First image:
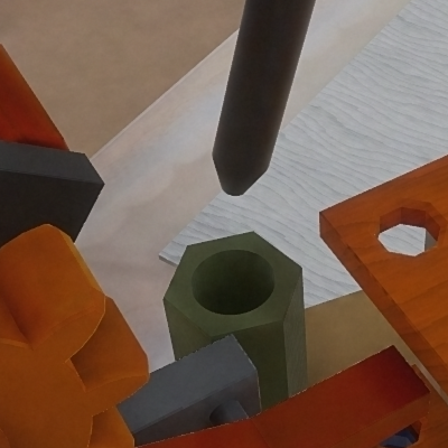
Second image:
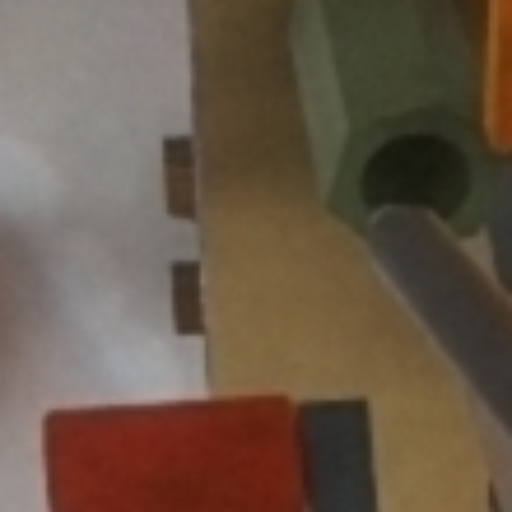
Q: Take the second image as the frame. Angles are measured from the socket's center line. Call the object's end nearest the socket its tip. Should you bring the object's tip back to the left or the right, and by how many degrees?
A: The right, 11°
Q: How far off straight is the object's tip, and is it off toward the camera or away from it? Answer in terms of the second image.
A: 9°, away from the camera
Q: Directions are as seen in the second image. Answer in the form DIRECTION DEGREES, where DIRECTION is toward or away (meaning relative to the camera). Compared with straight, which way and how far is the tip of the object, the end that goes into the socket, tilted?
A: away 9
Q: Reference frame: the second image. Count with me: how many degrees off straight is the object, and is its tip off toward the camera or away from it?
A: 9 degrees, away from the camera.
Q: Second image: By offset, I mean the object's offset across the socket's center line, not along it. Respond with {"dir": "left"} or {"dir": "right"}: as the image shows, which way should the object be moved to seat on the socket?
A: {"dir": "right"}
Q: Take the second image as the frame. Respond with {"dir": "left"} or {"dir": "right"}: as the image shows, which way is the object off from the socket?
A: {"dir": "left"}
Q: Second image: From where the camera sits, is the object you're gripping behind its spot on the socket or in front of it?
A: In front
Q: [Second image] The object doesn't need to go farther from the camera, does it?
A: Yes, it does.
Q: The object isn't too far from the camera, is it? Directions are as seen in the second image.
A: No, it isn't.
